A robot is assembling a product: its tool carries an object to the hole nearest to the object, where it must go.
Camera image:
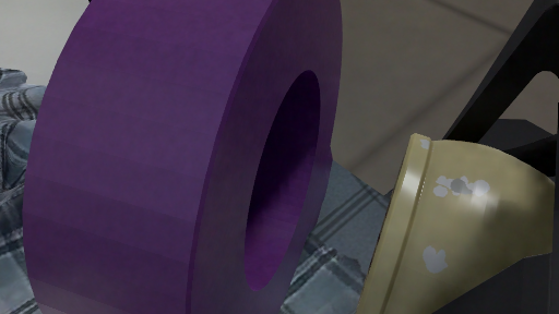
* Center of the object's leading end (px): (380, 231)
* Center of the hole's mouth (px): (288, 180)
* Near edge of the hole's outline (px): (257, 169)
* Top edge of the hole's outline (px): (315, 74)
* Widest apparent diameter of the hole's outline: 227 px
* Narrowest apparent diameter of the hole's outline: 53 px
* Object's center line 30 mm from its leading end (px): (469, 261)
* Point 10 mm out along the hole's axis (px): (315, 187)
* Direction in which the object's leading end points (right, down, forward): [-0.93, -0.29, 0.22]
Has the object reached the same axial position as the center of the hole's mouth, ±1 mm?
No
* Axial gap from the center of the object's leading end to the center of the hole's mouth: 35 mm
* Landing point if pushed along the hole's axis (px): (284, 206)
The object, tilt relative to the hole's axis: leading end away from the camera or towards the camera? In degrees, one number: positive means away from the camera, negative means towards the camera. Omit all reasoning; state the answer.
-2
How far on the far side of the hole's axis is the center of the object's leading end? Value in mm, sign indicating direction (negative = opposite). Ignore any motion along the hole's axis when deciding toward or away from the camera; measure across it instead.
+4
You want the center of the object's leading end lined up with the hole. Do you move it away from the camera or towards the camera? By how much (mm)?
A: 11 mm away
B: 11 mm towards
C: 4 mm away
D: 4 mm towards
D
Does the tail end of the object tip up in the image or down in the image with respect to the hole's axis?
Down
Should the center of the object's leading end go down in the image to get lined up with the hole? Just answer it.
No
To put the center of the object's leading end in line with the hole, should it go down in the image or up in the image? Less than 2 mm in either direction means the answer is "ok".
Up
